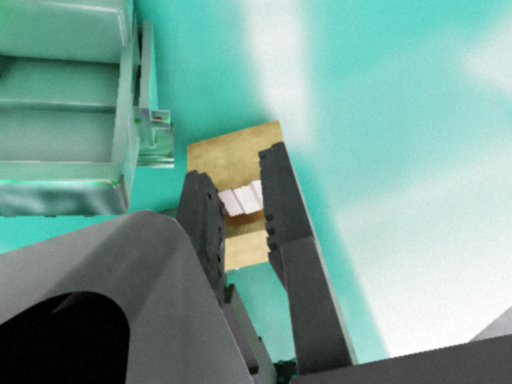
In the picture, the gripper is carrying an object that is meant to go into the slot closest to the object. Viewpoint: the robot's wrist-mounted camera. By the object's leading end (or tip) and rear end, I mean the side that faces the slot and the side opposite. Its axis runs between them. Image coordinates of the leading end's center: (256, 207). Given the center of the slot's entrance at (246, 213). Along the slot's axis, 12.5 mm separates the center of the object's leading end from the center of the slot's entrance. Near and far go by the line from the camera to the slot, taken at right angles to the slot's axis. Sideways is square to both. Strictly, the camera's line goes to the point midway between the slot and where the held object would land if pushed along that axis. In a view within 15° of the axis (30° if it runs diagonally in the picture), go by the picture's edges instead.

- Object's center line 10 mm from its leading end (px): (243, 183)
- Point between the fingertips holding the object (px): (243, 179)
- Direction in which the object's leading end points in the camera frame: [0.34, 0.70, 0.63]
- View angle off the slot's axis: 35 deg
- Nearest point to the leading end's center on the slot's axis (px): (235, 192)
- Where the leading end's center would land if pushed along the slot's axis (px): (265, 227)
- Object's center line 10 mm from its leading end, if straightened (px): (247, 188)

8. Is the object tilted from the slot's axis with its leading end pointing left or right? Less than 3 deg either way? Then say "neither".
neither

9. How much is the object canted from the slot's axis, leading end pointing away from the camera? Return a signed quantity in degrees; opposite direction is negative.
-14

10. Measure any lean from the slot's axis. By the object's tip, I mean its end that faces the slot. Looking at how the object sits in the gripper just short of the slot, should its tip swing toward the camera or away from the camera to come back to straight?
Its tip should swing 14° away from the camera.

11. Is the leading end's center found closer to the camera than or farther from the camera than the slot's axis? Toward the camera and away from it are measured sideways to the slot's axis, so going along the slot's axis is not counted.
Closer

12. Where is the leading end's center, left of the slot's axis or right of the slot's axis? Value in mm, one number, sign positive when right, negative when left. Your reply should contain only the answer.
4
